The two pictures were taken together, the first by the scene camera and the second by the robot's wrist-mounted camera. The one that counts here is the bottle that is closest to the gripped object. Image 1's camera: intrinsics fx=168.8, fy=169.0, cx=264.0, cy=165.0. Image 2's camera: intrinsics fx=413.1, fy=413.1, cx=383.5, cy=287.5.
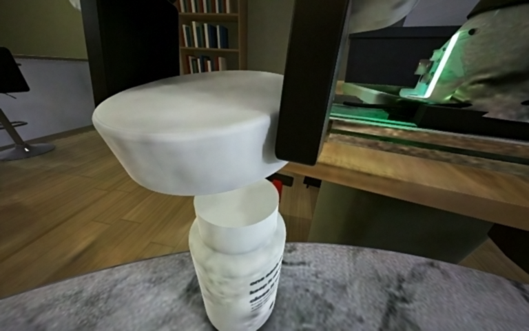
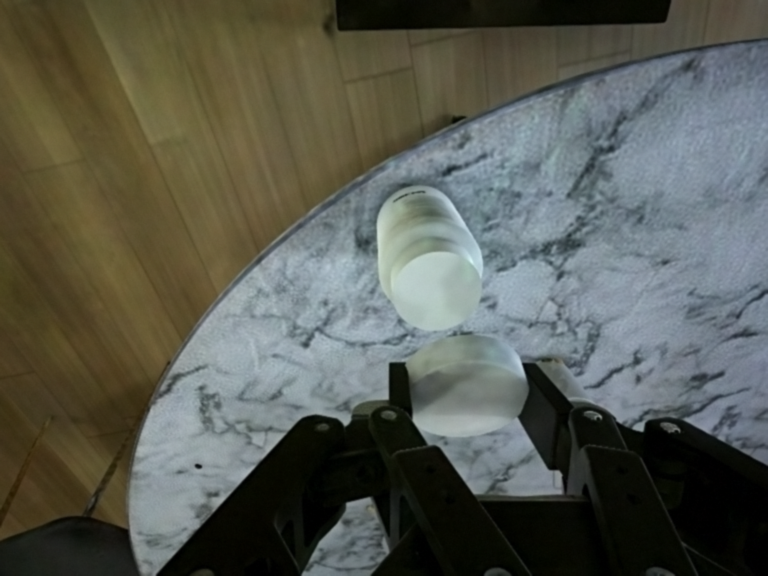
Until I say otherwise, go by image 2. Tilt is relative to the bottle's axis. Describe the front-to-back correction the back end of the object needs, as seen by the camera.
Leaning toward the camera

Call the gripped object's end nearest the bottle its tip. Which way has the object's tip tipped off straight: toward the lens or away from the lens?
Toward the lens, by 10.5°.

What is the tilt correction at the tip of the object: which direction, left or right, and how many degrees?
Left, 4.2°

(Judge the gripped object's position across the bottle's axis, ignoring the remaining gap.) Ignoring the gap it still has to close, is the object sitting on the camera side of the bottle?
No
